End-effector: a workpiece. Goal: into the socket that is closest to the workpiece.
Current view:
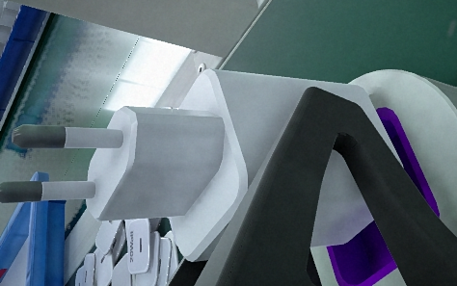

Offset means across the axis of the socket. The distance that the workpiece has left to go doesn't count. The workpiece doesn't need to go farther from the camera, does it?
No, it doesn't.

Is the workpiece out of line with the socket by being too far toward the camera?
No

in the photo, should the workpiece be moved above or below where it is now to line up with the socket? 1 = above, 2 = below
2

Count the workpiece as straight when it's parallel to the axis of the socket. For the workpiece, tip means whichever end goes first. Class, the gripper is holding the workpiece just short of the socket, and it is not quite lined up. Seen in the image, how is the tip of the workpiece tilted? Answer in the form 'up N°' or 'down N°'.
up 7°

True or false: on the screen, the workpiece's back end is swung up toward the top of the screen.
False

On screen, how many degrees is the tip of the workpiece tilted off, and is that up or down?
7°, up
